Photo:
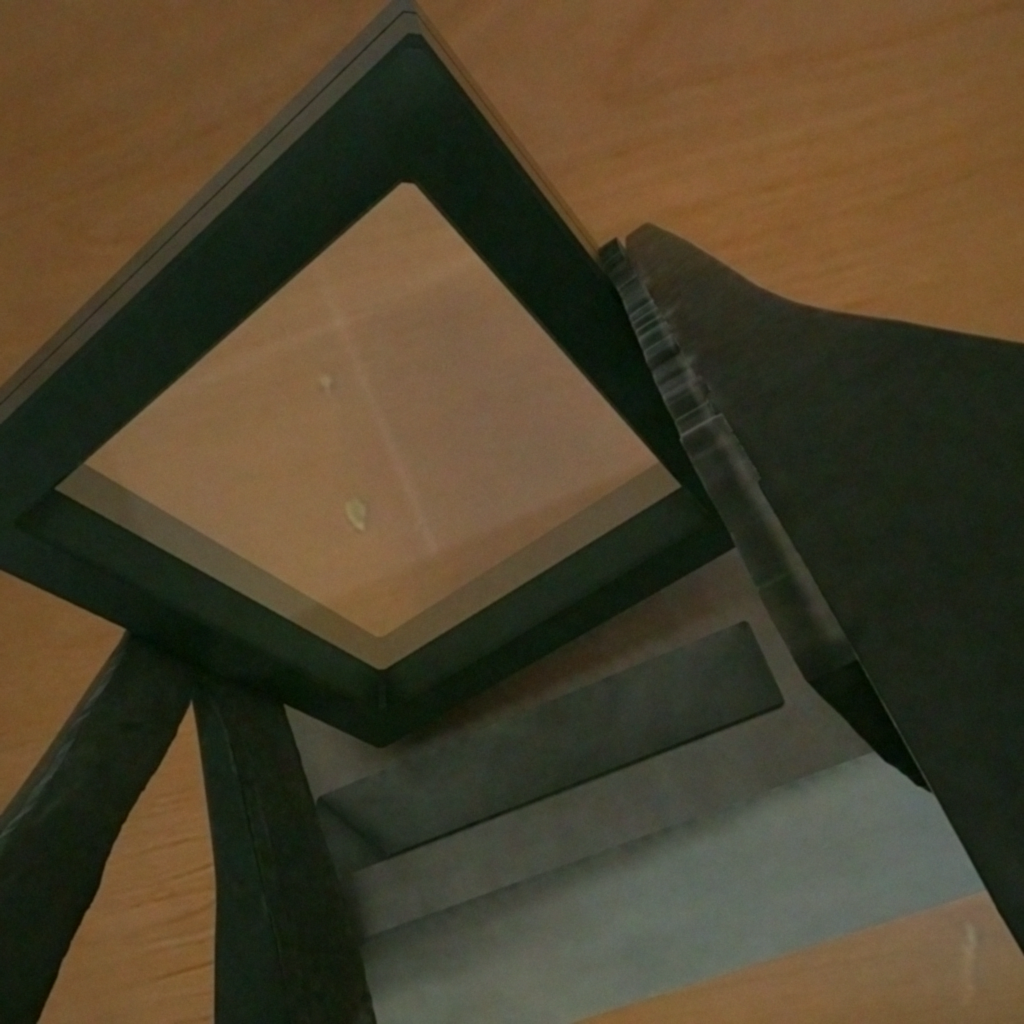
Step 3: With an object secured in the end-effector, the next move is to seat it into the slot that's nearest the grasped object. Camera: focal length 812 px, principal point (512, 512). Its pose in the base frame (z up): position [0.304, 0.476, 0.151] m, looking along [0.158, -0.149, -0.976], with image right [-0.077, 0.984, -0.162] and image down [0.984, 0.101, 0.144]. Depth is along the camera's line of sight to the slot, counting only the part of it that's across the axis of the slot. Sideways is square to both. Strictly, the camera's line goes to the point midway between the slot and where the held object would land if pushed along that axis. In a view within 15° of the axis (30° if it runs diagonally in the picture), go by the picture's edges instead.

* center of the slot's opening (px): (524, 756)
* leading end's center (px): (555, 610)
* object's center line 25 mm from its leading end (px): (443, 524)
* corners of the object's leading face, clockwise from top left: (378, 679), (752, 450), (791, 519), (380, 752)
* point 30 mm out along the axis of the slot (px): (410, 626)
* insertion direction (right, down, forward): [0.46, 0.69, 0.56]
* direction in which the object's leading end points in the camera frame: [0.60, 0.51, 0.62]
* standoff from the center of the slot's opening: 9 mm
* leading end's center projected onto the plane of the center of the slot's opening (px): (582, 648)

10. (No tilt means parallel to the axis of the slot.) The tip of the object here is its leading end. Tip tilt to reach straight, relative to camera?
3° toward the camera.

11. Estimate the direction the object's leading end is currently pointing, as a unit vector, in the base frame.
[0.55, 0.55, -0.63]

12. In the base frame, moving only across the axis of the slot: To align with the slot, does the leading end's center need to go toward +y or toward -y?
-y

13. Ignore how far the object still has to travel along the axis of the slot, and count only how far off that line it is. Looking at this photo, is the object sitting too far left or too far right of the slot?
It's sitting too far right.

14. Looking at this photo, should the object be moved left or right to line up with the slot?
It should be moved left.

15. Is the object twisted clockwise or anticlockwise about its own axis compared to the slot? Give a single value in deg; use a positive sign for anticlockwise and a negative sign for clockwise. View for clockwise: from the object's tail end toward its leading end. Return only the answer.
-1

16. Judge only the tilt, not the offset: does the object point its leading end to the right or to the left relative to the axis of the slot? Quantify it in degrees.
13° right

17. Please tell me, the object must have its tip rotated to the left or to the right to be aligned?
To the left.

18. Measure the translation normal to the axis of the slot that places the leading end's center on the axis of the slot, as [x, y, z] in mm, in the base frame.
[12.6, -6.0, 12.5]

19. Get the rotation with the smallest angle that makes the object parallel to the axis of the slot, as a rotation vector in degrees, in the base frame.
[-1, -10, -9]

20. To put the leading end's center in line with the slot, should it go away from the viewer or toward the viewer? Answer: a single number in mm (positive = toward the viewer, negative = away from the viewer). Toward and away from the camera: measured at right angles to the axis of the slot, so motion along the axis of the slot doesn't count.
9

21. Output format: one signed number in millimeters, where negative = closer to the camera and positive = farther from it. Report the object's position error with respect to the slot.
9
